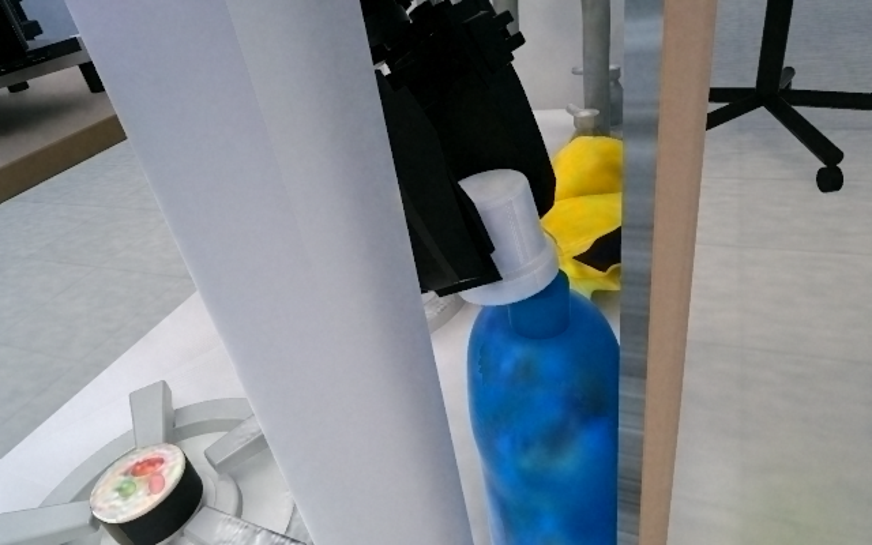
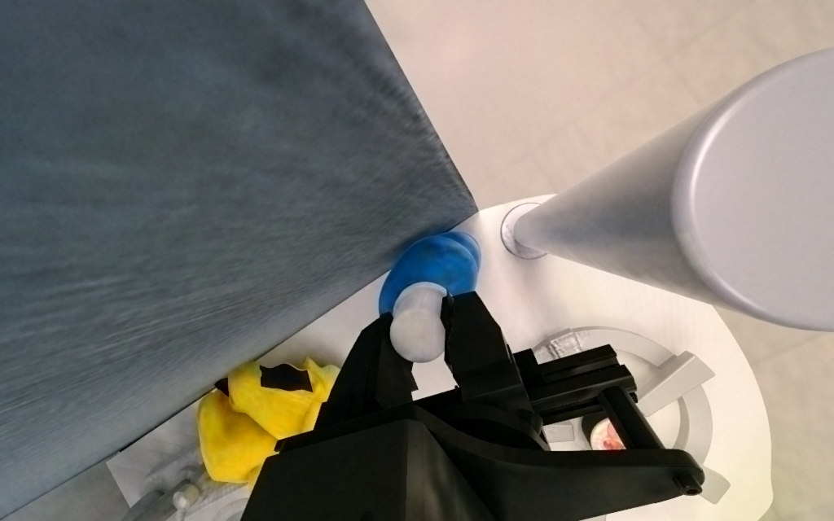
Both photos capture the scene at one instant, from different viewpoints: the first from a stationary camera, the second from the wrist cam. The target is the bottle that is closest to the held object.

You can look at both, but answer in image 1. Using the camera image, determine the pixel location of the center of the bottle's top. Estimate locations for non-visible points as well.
[536, 280]
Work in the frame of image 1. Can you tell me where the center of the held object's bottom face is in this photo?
[507, 275]
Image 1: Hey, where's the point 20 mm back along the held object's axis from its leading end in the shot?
[486, 201]
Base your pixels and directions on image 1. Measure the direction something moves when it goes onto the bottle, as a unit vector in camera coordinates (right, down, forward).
[0.16, 0.82, 0.55]
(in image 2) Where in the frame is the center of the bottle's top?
[413, 301]
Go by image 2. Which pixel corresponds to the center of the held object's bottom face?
[426, 311]
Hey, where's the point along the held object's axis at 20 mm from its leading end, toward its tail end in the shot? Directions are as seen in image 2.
[419, 332]
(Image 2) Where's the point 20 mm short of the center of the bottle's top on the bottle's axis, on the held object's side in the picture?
[400, 312]
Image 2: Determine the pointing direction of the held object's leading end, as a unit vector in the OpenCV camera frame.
[0.14, -0.19, 0.97]
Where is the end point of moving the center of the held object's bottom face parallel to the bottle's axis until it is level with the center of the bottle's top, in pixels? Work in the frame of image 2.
[427, 309]
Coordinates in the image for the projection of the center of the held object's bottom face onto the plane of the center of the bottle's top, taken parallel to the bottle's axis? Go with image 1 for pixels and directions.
[508, 286]
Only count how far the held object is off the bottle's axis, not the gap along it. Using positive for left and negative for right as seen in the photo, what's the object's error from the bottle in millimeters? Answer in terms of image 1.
+7.0 mm
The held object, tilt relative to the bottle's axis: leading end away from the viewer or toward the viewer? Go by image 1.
toward
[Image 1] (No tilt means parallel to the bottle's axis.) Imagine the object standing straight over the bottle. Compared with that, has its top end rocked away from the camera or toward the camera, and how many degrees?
Away from the camera, 3 degrees.
